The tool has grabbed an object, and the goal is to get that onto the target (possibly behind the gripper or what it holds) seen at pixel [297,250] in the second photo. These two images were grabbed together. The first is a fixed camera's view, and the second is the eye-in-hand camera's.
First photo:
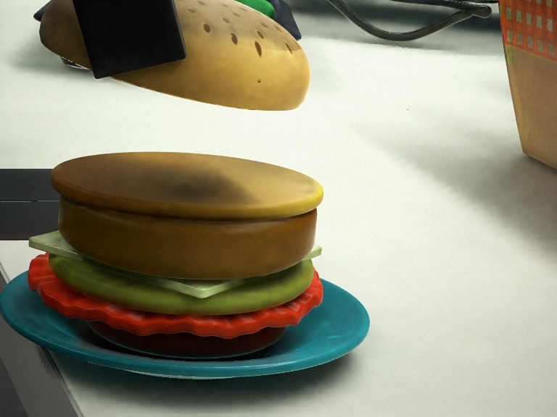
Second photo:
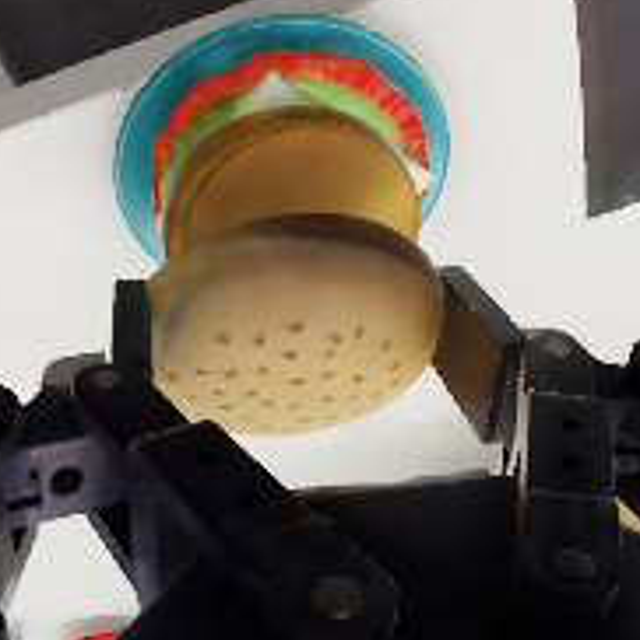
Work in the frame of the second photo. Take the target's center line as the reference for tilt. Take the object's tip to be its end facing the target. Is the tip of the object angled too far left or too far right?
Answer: Too far right
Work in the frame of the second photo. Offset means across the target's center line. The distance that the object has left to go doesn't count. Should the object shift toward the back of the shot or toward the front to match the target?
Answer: Toward the back
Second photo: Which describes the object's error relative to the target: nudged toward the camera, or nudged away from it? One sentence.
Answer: It's nudged toward the camera.
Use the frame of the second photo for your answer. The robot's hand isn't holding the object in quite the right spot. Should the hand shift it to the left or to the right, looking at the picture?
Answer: It should shift it to the right.
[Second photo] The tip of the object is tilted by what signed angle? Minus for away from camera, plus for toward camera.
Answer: +10°
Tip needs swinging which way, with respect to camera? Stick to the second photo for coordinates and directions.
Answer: Away from the camera.
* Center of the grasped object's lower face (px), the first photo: (171, 73)
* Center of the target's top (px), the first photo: (188, 176)
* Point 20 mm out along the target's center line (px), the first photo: (193, 101)
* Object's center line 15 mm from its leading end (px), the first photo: (186, 15)
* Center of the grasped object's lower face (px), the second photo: (286, 313)
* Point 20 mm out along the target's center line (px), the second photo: (309, 305)
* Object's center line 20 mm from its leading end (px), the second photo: (298, 392)
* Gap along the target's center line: 27.9 mm
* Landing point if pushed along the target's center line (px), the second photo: (270, 233)
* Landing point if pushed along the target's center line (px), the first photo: (164, 180)
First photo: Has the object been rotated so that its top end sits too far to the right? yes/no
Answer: yes
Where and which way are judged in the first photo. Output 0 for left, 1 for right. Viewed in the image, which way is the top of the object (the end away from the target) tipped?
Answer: 1
